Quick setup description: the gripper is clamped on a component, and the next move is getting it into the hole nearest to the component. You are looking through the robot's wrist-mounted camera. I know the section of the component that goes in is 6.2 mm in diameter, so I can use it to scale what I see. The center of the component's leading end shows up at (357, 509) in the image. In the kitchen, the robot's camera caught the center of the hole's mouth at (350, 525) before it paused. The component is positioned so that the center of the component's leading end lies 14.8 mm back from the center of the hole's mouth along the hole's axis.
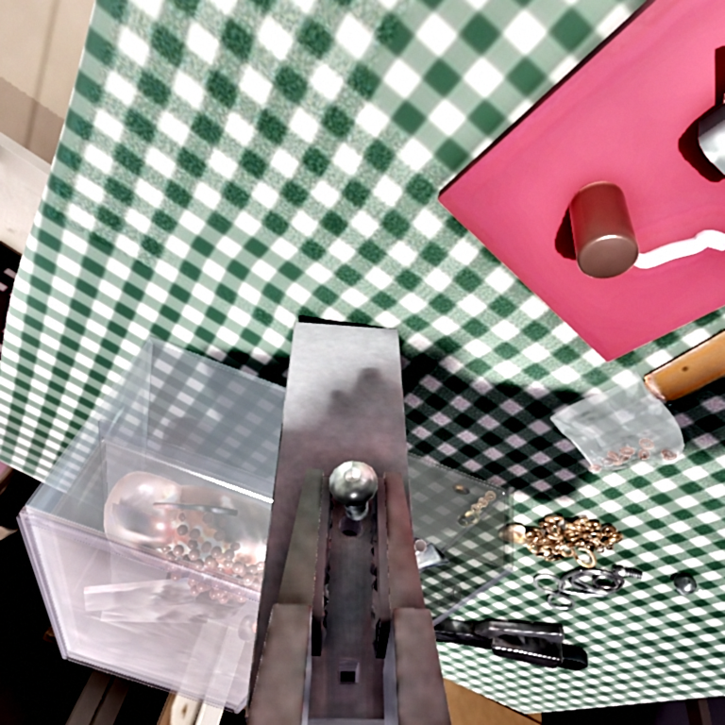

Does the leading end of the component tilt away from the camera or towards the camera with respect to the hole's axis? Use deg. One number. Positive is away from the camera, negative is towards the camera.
-1
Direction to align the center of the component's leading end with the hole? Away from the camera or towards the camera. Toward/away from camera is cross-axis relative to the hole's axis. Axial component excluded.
away
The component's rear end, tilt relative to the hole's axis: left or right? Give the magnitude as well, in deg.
left, 10 degrees
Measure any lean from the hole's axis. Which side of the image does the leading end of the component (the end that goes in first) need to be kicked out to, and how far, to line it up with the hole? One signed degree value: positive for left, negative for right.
10°
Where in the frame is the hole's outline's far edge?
(352, 514)
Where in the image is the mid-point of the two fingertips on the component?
(352, 494)
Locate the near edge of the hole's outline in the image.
(348, 536)
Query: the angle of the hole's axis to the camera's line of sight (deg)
28 degrees
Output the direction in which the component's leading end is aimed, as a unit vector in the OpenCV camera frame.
[0.07, 0.72, 0.69]
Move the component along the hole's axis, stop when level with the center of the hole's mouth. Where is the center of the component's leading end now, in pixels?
(352, 536)
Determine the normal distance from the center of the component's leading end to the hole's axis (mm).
3.3 mm
